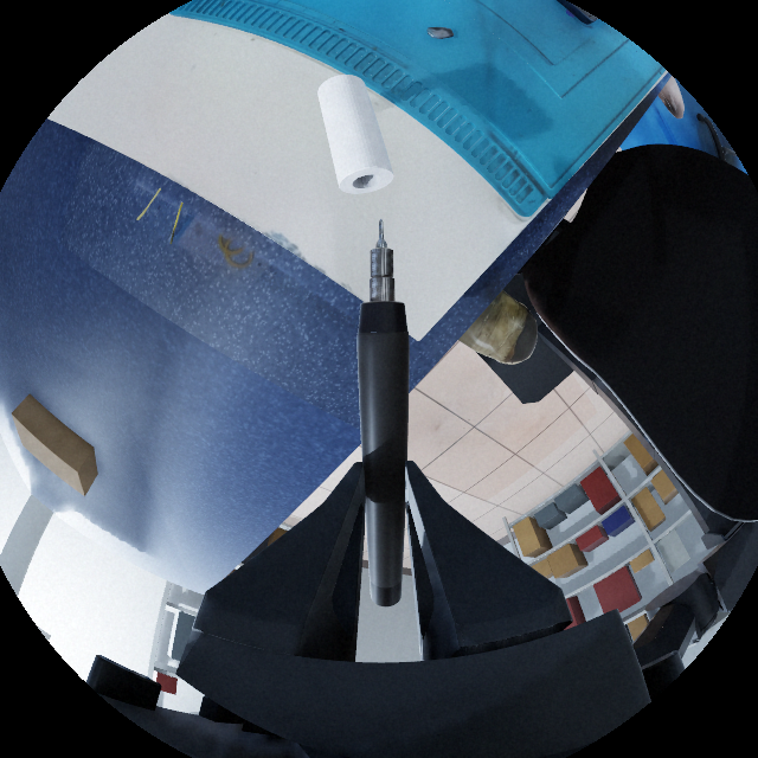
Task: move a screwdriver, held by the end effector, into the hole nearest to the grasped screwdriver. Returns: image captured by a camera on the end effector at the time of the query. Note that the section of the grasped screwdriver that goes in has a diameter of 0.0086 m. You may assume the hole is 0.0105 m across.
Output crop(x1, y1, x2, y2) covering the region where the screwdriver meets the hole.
crop(280, 140, 460, 320)
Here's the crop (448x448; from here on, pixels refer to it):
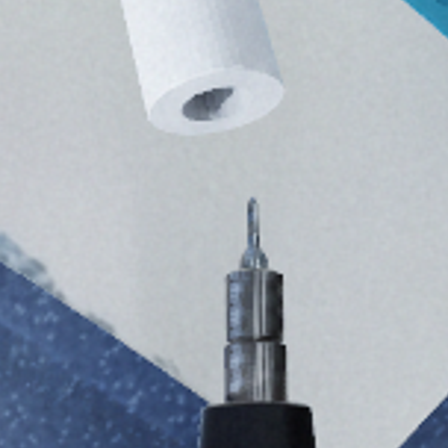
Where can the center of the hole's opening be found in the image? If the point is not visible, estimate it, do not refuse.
[216, 104]
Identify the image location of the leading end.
[252, 196]
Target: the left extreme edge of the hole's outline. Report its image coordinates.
[181, 113]
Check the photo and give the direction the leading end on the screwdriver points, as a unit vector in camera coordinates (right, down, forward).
[-0.02, -0.98, -0.21]
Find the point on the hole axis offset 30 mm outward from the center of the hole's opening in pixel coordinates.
[262, 291]
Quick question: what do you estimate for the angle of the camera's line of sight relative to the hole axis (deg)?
62.7
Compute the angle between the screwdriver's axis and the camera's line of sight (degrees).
70.5
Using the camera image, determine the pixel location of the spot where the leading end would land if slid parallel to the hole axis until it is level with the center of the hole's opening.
[228, 103]
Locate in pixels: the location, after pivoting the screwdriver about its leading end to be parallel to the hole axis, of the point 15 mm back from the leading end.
[276, 295]
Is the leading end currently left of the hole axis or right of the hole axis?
Right
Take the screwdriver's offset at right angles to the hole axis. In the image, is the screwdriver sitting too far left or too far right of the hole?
Right
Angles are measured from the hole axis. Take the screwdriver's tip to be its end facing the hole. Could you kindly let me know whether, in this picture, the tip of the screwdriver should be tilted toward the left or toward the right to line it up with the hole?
The tip should be tilted toward the left.
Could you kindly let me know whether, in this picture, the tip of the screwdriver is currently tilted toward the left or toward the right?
The tip is tilted toward the right.
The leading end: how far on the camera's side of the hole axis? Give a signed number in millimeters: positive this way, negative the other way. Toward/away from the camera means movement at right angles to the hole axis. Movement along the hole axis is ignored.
-0.4
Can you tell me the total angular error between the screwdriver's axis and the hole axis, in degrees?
11.4
